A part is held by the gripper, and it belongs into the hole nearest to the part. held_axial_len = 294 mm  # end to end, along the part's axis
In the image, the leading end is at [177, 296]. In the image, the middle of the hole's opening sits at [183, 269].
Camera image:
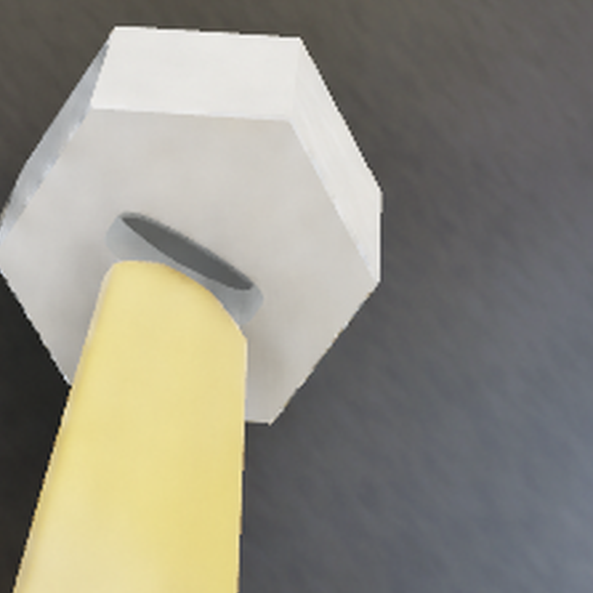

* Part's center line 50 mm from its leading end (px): [140, 474]
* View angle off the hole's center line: 25 deg
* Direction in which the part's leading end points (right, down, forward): [0.06, -0.37, 0.93]
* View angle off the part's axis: 23 deg
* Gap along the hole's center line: 4 mm
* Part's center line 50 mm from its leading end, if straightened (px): [138, 498]
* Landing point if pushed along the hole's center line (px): [180, 282]
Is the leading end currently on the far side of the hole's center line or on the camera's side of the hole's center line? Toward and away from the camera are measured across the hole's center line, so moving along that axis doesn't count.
Far side
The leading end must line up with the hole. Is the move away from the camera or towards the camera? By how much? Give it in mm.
Towards, 2 mm
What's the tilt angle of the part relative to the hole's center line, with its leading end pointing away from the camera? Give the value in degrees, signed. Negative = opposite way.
3
